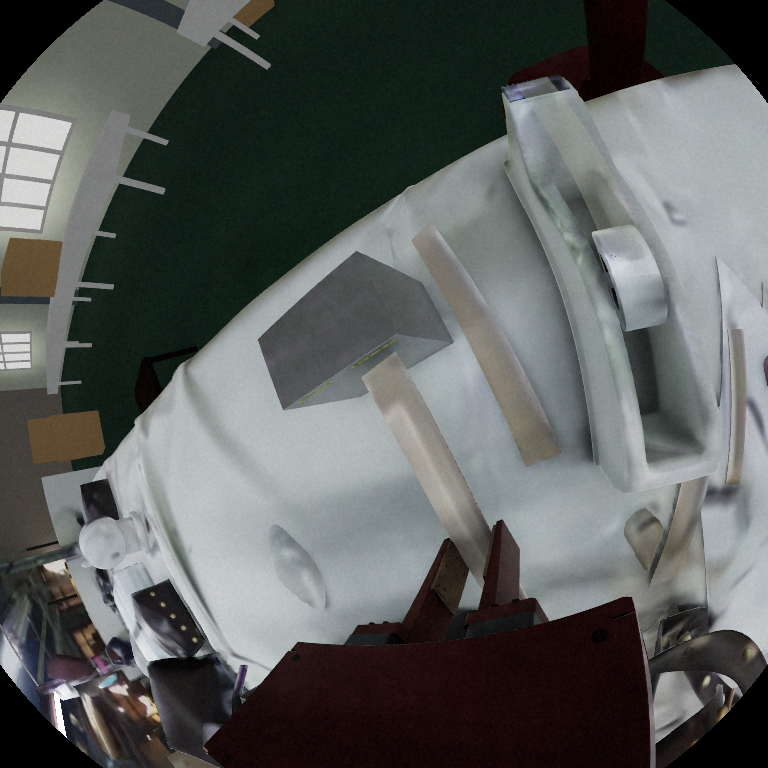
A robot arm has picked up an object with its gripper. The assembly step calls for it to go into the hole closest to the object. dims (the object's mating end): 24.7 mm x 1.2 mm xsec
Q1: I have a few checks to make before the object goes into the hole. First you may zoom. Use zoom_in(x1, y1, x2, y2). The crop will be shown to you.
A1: zoom_in(320, 300, 510, 490)
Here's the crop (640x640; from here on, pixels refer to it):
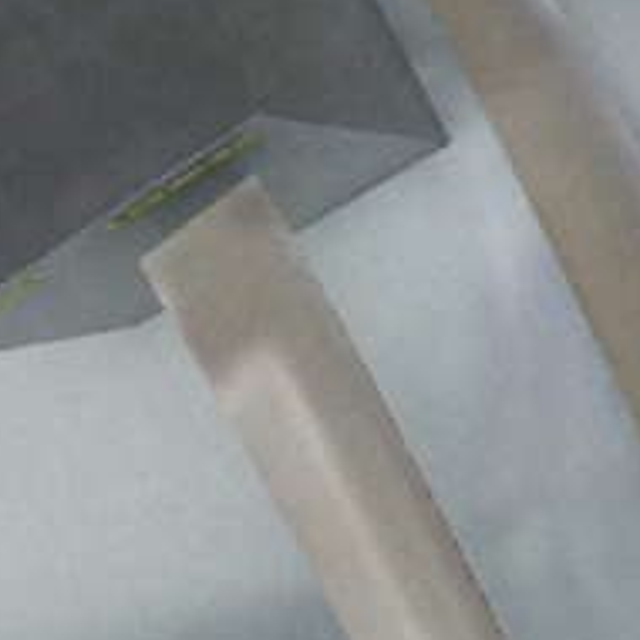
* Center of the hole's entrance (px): [177, 183]
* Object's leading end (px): [194, 214]
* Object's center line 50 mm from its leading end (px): [355, 499]
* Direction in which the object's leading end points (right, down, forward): [-0.49, -0.86, 0.13]
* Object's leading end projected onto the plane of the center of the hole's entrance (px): [179, 182]
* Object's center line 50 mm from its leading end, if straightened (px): [332, 512]
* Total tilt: 5.2 deg
